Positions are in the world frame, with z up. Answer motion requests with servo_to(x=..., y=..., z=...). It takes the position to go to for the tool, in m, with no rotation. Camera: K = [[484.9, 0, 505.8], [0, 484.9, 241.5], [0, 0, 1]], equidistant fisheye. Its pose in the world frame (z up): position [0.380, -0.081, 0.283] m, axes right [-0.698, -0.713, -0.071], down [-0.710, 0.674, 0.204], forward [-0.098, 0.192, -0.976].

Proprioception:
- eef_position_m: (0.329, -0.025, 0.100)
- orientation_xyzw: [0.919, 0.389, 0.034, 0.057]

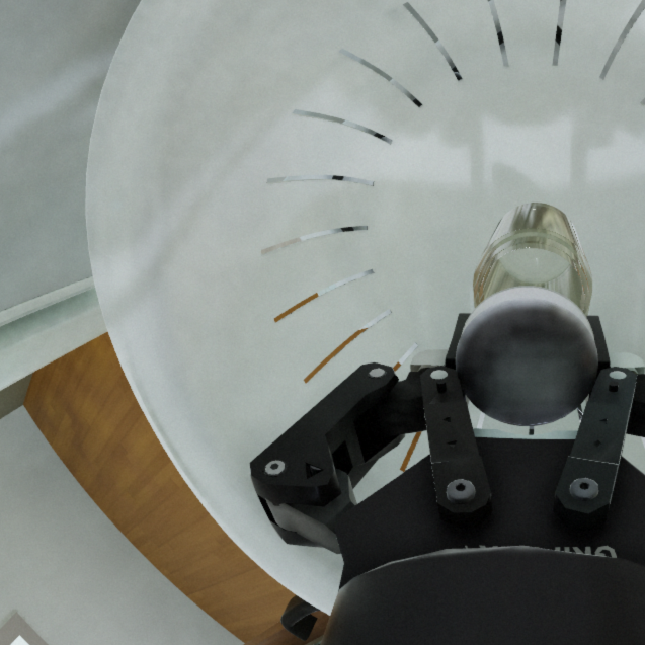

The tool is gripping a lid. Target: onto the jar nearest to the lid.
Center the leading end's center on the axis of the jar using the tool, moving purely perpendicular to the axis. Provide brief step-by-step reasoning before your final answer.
Now at (0.329, -0.025, 0.100)
Move by (0.011, -0.012, 0.000)
x: 0.329 + 0.011 = 0.340
y: -0.025 - 0.012 = -0.037
z: 0.100 + 0.000 = 0.100
So: servo_to(x=0.340, y=-0.037, z=0.100)
